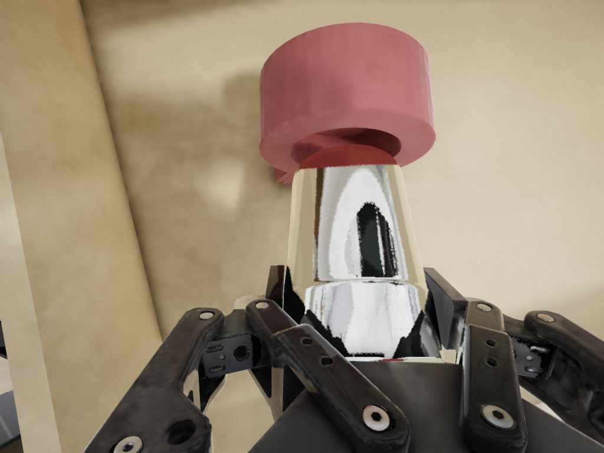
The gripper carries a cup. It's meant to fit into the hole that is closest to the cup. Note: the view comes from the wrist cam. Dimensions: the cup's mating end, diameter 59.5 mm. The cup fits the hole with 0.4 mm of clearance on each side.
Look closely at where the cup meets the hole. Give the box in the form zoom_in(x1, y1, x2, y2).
zoom_in(200, 0, 530, 330)
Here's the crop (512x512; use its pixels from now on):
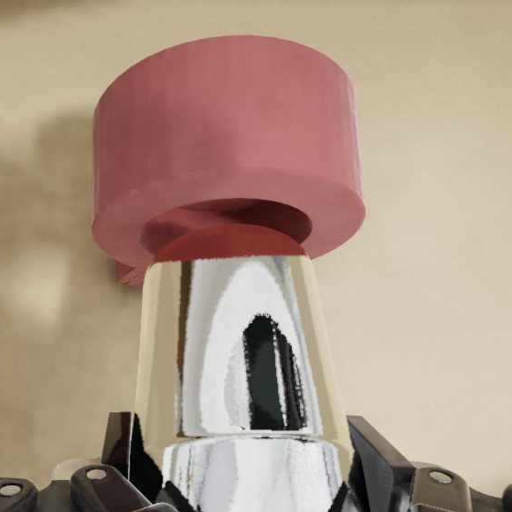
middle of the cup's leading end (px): (225, 269)
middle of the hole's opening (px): (224, 237)
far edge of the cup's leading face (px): (227, 306)
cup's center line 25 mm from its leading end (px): (230, 333)
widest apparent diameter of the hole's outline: 174 px
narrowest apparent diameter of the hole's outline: 66 px
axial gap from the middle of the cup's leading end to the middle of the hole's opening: 0.0118 m
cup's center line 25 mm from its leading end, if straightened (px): (228, 339)
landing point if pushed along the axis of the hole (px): (224, 237)
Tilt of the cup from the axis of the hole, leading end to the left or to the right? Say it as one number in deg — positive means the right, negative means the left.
-2
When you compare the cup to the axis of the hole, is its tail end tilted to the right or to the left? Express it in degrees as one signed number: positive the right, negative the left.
2
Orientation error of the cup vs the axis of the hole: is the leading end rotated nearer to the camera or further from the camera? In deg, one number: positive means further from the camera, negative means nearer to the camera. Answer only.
15
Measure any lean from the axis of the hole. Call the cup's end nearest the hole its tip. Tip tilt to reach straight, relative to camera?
15° toward the camera.
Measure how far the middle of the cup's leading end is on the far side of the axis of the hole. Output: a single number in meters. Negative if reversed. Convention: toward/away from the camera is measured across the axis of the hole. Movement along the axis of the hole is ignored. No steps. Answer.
0.0004
